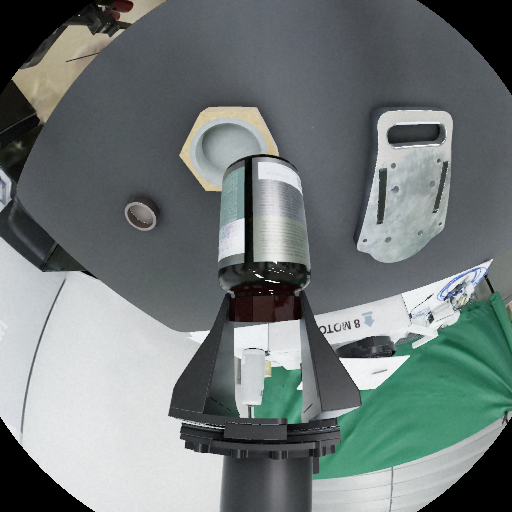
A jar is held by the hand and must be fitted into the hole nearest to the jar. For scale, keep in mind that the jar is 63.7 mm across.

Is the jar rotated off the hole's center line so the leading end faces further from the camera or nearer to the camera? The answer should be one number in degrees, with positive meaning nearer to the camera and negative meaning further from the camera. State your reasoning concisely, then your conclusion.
Leading end at (261, 177)
50 mm back along its center line: (263, 231)
If it were straight, that would be at (261, 211)
The difference has a component of 23.7 px further from the camera
At about 1.13 px/mm, that's 23.7 / 1.13 = 21.0 mm
Its back end leans asin(21.0 / 50) = 25° that way, so its leading end points nearer to the camera
Answer: 25
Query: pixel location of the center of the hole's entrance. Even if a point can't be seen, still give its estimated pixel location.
(227, 154)
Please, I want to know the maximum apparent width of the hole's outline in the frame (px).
66
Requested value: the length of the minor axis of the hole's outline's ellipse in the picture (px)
60
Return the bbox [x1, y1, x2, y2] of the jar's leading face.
[225, 152, 296, 195]
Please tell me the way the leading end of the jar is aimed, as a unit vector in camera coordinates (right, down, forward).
[-0.02, -0.96, 0.27]
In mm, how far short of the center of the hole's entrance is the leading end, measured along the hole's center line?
Hard to tell at this size: roughly 40 to 63 mm. A closer look would settle it.
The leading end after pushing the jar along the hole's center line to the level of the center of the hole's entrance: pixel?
(260, 157)
